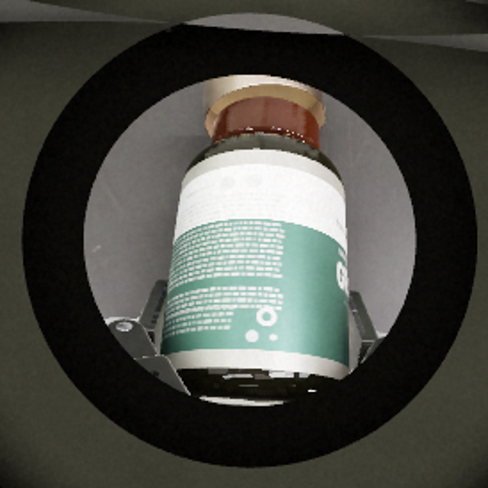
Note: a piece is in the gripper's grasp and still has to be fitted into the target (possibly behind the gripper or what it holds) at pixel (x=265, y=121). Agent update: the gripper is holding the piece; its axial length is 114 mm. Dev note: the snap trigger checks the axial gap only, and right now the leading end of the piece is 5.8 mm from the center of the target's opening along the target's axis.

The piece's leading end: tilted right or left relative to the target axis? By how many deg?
right, 6°
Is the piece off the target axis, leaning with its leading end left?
no
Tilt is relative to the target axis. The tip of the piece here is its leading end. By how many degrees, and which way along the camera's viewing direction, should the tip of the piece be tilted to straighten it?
5° toward the camera
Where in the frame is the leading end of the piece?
(266, 132)
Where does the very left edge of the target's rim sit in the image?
(205, 126)
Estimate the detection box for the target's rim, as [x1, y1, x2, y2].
[206, 84, 324, 152]
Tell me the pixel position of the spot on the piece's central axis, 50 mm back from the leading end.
(260, 238)
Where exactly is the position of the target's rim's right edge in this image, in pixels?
(324, 116)
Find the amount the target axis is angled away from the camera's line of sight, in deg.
55°
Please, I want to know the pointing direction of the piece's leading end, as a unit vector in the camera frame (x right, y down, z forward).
[0.03, -0.83, 0.56]
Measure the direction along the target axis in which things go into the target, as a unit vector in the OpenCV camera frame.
[-0.09, -0.87, 0.49]
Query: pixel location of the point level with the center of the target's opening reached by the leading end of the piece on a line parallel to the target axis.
(265, 121)
